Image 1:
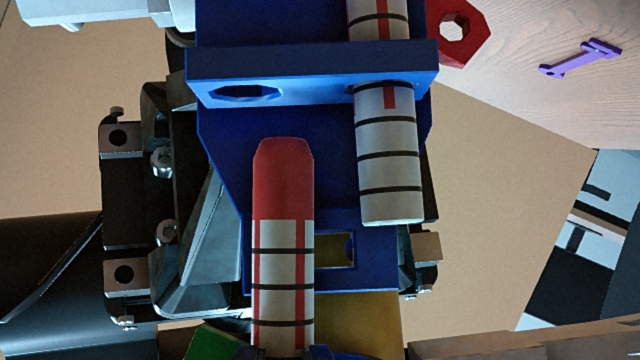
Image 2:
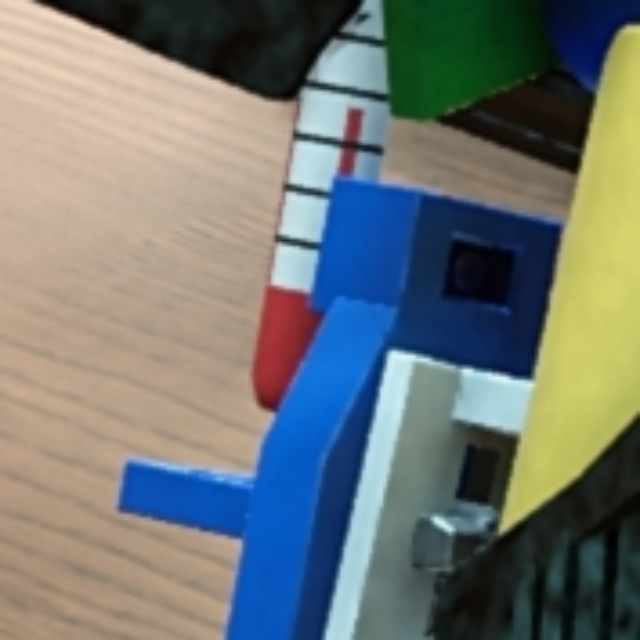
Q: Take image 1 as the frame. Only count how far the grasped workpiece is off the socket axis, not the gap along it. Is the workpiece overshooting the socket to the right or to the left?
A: right
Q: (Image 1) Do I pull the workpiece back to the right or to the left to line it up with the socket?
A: left
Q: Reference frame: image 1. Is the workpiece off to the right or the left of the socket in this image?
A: The right
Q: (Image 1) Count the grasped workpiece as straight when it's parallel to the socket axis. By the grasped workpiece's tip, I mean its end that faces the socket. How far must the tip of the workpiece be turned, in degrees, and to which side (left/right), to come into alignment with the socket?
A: 3 degrees, left
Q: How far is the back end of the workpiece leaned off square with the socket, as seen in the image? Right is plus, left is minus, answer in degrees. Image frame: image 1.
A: -3°
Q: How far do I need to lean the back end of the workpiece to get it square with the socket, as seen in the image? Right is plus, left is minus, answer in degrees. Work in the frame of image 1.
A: 3°
